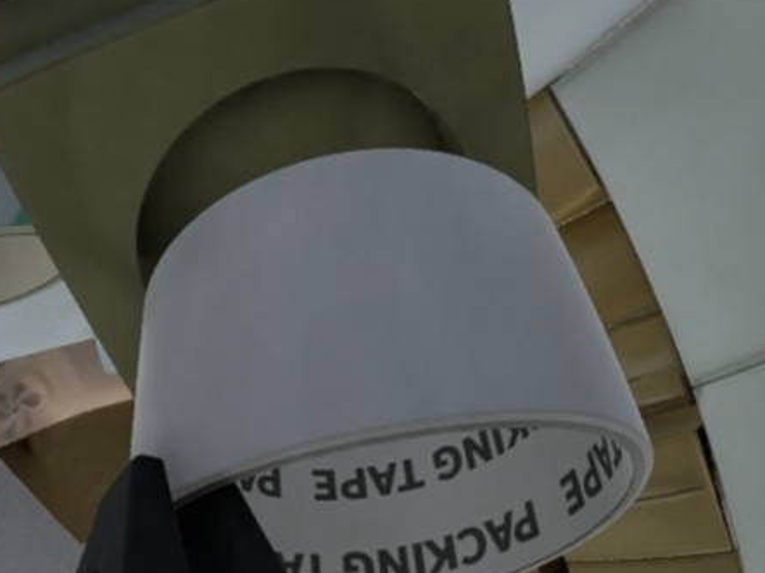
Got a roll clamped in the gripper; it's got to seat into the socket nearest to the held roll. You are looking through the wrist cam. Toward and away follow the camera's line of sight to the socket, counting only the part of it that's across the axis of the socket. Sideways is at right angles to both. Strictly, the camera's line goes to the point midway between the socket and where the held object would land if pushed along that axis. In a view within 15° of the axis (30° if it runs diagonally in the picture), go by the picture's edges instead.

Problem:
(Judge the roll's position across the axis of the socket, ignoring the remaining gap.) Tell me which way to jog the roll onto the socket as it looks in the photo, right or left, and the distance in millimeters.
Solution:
Left, 0.7 millimeters
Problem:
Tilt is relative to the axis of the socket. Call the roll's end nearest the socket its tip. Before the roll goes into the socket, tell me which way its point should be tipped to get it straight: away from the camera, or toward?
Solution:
Away
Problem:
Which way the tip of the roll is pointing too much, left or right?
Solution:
It points too much to the right.
